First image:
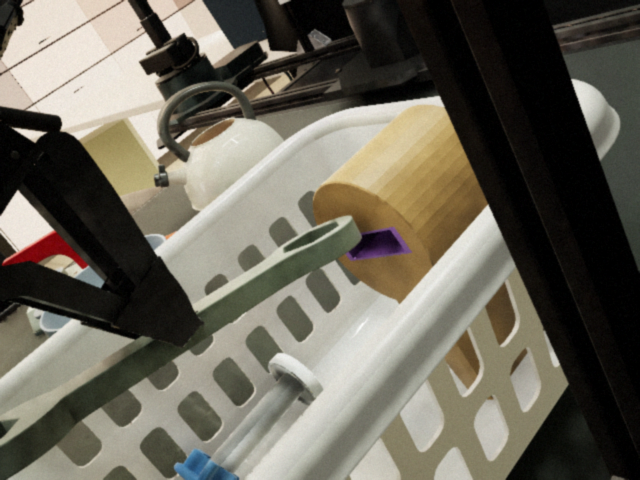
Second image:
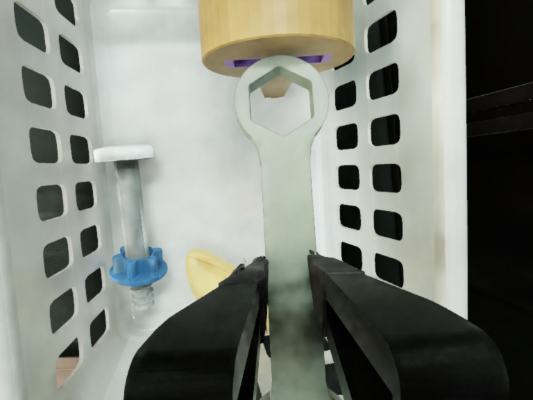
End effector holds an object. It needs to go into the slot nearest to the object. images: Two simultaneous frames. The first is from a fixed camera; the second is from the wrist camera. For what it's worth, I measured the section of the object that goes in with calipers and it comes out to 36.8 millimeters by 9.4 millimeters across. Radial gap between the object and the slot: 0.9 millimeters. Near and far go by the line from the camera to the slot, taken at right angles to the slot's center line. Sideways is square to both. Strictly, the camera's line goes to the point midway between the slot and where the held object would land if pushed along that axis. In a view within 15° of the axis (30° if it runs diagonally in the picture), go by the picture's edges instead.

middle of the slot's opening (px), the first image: [370, 245]
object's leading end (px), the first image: [349, 225]
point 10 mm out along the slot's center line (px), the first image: [355, 260]
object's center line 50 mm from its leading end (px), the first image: [253, 286]
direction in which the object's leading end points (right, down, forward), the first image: [0.75, -0.47, 0.48]
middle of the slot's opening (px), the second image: [278, 61]
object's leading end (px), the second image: [278, 60]
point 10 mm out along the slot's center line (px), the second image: [279, 84]
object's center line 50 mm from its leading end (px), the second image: [285, 183]
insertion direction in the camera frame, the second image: [-0.05, -0.99, -0.09]
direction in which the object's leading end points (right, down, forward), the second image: [-0.05, -0.99, 0.09]
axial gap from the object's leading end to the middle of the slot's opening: 2.8 mm
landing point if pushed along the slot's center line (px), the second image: [278, 52]
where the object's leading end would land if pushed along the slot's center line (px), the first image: [353, 221]
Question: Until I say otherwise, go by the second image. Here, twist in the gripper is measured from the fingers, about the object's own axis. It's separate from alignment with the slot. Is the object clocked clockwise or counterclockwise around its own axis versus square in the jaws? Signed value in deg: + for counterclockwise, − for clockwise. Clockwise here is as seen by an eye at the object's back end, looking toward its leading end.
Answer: 0
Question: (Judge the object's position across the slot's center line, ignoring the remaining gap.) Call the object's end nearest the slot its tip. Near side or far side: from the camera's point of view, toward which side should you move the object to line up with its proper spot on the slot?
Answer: Far side
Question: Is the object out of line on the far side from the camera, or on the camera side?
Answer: On the camera side, 12.6 mm.
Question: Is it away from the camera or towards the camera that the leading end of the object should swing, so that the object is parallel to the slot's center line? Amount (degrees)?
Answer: towards, 11°
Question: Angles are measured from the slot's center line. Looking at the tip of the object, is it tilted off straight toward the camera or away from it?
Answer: Away
